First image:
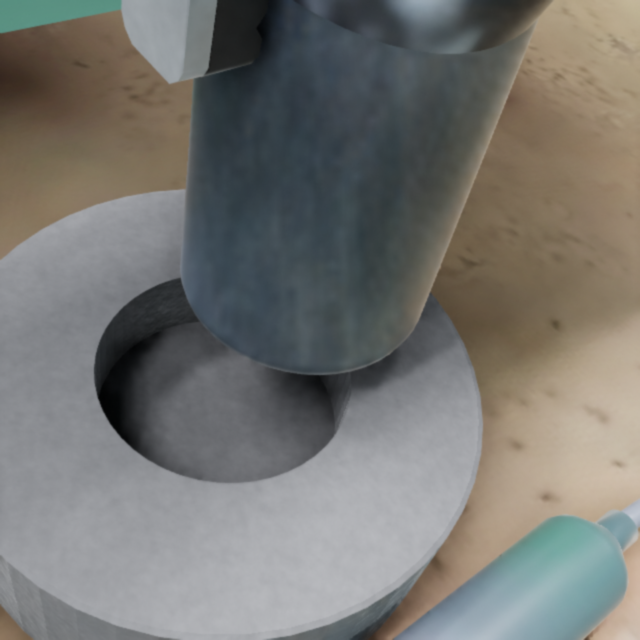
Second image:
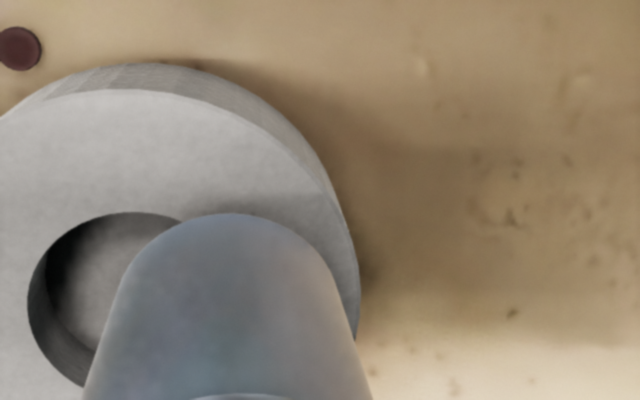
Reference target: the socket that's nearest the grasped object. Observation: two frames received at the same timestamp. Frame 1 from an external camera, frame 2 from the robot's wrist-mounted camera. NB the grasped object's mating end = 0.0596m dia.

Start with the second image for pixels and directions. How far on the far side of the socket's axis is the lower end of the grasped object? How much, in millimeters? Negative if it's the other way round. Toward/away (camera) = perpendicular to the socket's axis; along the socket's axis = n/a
-9.0
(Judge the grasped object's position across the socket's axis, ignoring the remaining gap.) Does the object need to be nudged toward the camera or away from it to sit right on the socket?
Away from it
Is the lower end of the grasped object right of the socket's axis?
yes
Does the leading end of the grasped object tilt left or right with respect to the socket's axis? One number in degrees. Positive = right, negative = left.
-1
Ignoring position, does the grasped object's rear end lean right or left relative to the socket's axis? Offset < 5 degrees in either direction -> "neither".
neither
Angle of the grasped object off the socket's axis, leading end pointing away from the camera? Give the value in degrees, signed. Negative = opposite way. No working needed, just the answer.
2
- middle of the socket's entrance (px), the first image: (226, 368)
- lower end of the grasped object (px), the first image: (301, 285)
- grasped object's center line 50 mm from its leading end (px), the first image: (341, 113)
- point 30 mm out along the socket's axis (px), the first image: (241, 284)
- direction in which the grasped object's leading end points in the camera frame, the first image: [-0.18, 0.66, 0.73]
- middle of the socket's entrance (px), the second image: (139, 311)
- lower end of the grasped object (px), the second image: (229, 312)
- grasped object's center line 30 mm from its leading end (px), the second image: (228, 372)
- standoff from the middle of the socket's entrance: 10.2 mm
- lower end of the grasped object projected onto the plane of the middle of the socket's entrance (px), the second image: (229, 294)
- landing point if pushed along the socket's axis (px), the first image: (294, 311)
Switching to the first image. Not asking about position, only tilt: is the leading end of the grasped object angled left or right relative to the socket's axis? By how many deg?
right, 1 degree
